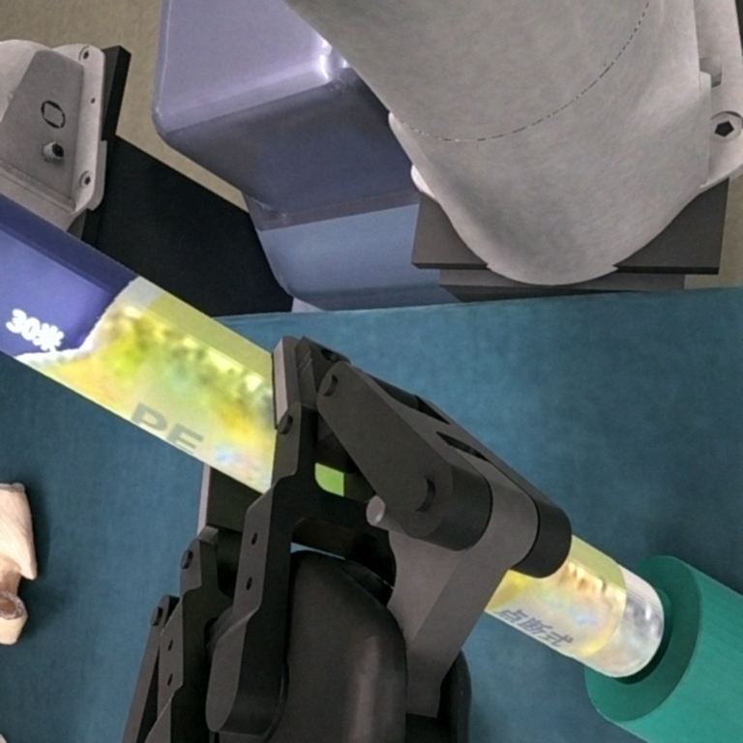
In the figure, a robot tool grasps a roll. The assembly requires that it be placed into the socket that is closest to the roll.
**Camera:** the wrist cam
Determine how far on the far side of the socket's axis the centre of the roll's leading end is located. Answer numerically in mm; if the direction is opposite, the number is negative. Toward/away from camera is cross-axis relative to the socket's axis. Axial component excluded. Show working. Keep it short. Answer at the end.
Leading end at (624, 627), socket at (636, 633)
Gap along the axis ≈ 14.5 mm
Pushed straight in, it lands at (659, 646)
Its miss has a component of 26.0 px closer to the camera
Scale that way ≈ 1.73 px/mm
Offset = 26.0 / 1.73 = 15.0 mm
Answer: -15.0
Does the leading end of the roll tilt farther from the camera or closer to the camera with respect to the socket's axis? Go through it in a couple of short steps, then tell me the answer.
If it were straight, the roll would be seen about 58° from end-on
It's seen about 47° from end-on
Its back end leans 58 - 47 = 11° closer to the camera, so its leading end points farther from the camera
Answer: farther
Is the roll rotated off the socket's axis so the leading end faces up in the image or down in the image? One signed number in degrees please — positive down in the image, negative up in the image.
0
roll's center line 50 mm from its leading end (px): (517, 566)
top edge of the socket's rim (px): (657, 587)
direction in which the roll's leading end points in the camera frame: [0.83, 0.51, 0.23]
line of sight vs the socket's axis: 58°
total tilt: 12°
